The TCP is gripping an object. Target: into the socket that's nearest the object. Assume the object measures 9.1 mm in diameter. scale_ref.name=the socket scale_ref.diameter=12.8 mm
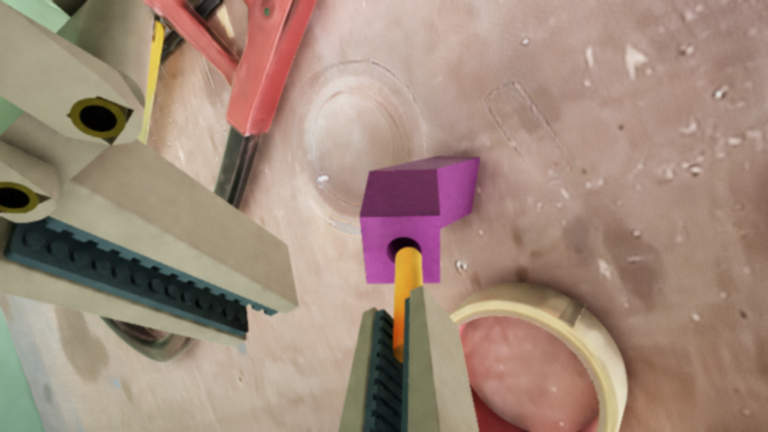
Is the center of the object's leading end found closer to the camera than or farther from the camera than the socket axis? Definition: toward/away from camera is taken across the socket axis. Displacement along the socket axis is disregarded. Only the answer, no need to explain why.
Closer
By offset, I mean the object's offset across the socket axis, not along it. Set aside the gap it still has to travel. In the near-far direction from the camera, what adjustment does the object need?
Move it farther from the camera.
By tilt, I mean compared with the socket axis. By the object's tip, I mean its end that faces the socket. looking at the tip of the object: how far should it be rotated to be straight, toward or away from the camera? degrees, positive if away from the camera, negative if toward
+4°
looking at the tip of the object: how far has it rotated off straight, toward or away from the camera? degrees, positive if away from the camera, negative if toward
-4°
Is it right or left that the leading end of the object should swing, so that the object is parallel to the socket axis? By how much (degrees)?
Right, 1 deg
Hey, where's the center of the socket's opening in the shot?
(403, 251)
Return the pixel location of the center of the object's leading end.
(408, 253)
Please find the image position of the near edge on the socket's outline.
(404, 237)
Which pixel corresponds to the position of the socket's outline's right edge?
(421, 252)
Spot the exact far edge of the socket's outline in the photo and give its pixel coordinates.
(403, 265)
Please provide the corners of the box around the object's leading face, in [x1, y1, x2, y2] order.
[397, 244, 419, 261]
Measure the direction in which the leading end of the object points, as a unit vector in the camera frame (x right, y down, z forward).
[0.04, -0.57, 0.82]
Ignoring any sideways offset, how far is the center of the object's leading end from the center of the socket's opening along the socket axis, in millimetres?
4.9 mm
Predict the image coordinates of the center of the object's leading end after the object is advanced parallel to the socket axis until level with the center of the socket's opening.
(408, 245)
